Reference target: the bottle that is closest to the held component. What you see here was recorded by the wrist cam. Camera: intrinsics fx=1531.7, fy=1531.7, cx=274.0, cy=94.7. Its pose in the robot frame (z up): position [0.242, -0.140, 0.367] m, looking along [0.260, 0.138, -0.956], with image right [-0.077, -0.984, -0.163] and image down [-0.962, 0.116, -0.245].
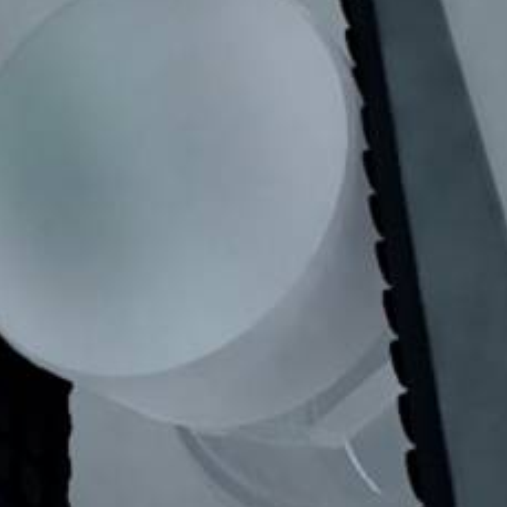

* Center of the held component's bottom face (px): (235, 234)
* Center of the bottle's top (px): (267, 288)
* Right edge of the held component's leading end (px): (424, 216)
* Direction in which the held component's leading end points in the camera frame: [0.35, 0.38, 0.86]
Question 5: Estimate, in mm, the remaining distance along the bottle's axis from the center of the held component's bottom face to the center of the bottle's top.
Hard to tell when looking along the axis: roughly 0 to 10 mm. A look from the side would help.
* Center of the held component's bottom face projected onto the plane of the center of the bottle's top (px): (247, 244)
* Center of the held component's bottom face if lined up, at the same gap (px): (257, 280)
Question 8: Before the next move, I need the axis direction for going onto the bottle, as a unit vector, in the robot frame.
[0.00, 0.00, -1.00]
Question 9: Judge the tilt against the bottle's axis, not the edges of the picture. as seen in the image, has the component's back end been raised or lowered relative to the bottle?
it's been raised.
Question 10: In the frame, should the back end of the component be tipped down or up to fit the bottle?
down
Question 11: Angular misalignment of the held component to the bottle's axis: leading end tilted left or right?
Right
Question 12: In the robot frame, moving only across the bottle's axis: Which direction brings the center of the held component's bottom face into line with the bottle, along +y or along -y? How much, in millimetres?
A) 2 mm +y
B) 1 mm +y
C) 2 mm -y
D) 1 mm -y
C
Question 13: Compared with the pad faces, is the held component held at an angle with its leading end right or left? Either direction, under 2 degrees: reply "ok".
ok
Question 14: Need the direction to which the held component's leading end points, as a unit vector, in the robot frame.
[-0.17, -0.19, -0.97]
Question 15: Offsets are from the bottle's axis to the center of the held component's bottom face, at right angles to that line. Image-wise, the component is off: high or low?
High
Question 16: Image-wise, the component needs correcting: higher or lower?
Lower
